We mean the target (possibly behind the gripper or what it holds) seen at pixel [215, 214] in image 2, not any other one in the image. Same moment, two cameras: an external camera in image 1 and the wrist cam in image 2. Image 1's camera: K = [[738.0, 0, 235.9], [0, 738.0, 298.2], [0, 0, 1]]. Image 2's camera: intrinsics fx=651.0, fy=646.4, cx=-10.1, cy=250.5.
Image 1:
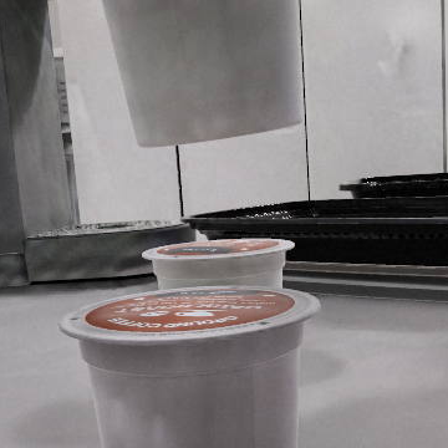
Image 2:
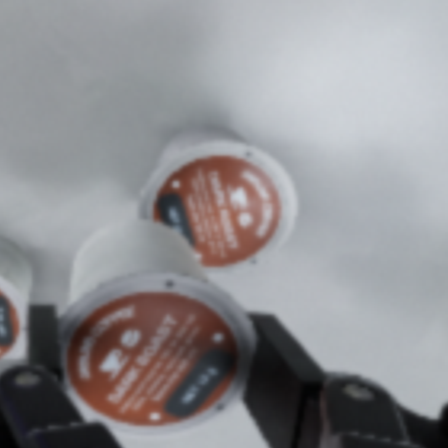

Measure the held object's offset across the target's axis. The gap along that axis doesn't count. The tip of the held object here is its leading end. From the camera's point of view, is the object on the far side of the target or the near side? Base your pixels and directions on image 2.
The far side
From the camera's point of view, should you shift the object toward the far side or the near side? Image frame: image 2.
The near side
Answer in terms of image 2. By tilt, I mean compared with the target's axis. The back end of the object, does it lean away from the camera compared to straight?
Yes
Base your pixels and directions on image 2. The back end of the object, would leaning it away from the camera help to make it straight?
No
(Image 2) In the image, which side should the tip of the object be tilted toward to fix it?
Right
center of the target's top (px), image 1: (190, 303)
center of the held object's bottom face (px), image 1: (220, 135)
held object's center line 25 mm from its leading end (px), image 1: (203, 16)
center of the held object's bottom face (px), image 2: (134, 272)
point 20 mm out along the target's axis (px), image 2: (221, 239)
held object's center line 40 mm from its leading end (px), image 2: (148, 350)
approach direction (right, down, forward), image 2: [0.22, -0.44, 0.87]
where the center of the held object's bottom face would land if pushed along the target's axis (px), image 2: (136, 229)
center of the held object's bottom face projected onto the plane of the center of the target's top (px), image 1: (230, 280)
